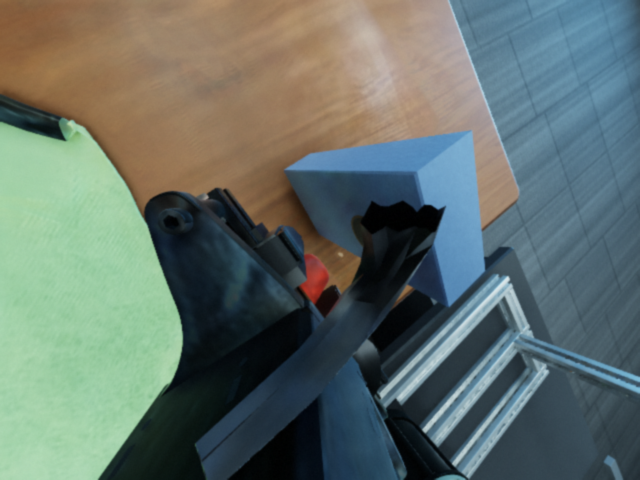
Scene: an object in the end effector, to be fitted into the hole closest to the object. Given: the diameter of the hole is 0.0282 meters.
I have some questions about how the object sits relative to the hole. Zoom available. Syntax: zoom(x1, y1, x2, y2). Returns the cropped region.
zoom(290, 170, 420, 300)
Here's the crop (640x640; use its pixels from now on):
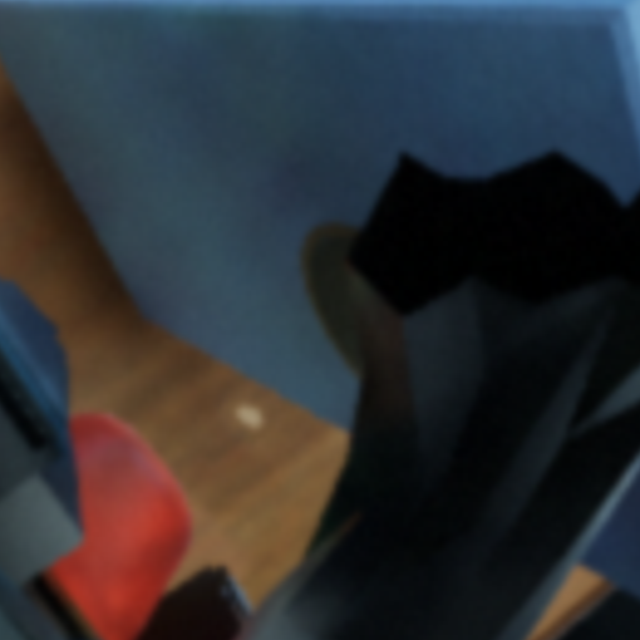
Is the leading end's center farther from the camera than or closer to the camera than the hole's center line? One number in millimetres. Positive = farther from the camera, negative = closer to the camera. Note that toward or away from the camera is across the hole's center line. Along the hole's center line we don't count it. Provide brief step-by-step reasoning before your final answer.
Leading end at (156, 462), hole at (403, 349)
Gap along the axis ≈ 26.2 mm
Pushed straight in, it lands at (344, 315)
Its miss has a component of 23.5 px farther from the camera
Scale that way ≈ 3.77 px/mm
Offset = 23.5 / 3.77 = 6.2 mm
Final answer: 6.2
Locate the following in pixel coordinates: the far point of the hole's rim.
(362, 377)
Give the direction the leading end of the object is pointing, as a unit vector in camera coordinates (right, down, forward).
[0.77, -0.59, 0.24]
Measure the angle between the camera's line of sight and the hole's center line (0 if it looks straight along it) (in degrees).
66°
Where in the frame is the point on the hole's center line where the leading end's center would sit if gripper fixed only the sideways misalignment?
(206, 508)
